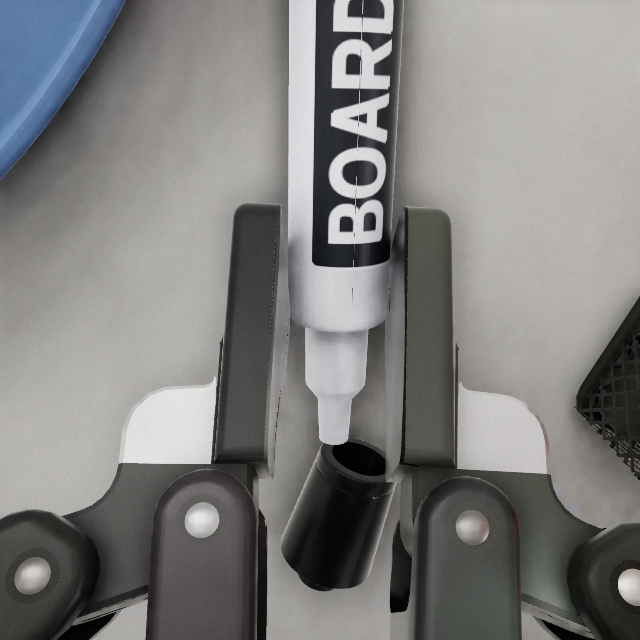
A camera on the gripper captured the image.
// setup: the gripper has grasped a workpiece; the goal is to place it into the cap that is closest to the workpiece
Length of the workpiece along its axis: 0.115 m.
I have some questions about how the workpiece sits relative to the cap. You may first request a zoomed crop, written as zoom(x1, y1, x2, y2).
zoom(210, 260, 450, 500)
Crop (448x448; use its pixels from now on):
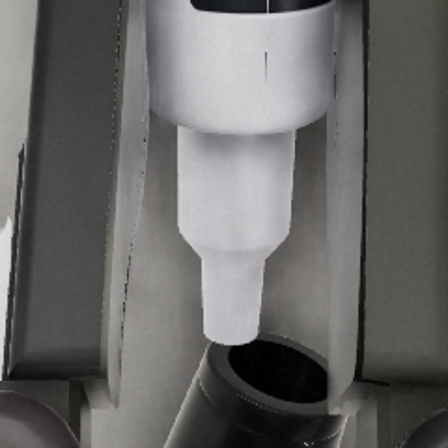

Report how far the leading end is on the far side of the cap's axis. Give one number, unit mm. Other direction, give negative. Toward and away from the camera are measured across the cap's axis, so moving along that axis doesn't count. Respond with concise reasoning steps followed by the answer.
Leading end at (230, 340), cap at (280, 370)
Gap along the axis ≈ 3.2 mm
Pushed straight in, it lands at (220, 369)
Its miss has a component of 19.2 px to the near side
Scale that way ≈ 4.93 px/mm
Offset = 19.2 / 4.93 = 3.9 mm
So: -3.9

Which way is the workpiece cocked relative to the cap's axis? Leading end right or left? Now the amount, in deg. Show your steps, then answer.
Leading end at (230, 340)
30 mm back along its center line: (239, 42)
If it were straight, that would be at (328, 56)
The difference has a component of 88.1 px left
At about 11.2 px/mm, that's 88.1 / 11.2 = 7.9 mm
Its tail end leans asin(7.9 / 30) = 15° that way, so its leading end points right
So: right, 15°
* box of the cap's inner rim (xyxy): [228, 339, 332, 403]
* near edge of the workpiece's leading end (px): (225, 354)
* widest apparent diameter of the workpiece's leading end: 54 px
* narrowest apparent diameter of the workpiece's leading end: 27 px
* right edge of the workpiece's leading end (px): (257, 344)
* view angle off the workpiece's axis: 61°
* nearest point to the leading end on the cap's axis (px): (290, 343)
